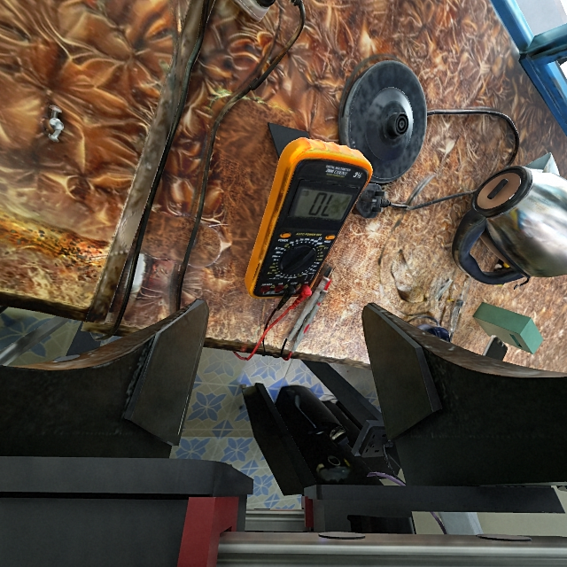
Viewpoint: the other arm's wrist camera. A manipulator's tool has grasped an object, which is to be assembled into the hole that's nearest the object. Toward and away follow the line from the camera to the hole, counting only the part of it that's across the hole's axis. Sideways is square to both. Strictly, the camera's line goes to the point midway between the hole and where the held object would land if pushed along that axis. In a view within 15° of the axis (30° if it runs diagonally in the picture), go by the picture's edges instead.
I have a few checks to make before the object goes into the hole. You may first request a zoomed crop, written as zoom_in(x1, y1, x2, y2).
zoom_in(467, 280, 567, 380)
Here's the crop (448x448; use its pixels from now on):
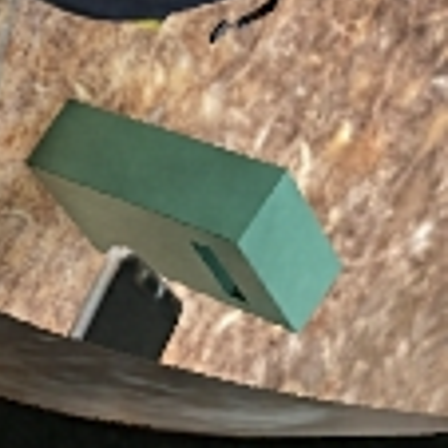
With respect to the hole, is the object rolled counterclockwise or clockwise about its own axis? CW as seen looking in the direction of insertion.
counterclockwise
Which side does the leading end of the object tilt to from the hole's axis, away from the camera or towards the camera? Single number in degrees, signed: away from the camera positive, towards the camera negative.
3
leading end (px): (150, 272)
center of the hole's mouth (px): (219, 273)
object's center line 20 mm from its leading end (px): (133, 308)
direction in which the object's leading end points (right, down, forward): [0.52, -0.85, 0.11]
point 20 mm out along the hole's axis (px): (197, 306)
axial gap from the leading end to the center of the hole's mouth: 18.7 mm
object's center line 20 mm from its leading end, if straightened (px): (128, 306)
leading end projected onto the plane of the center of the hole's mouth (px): (171, 242)
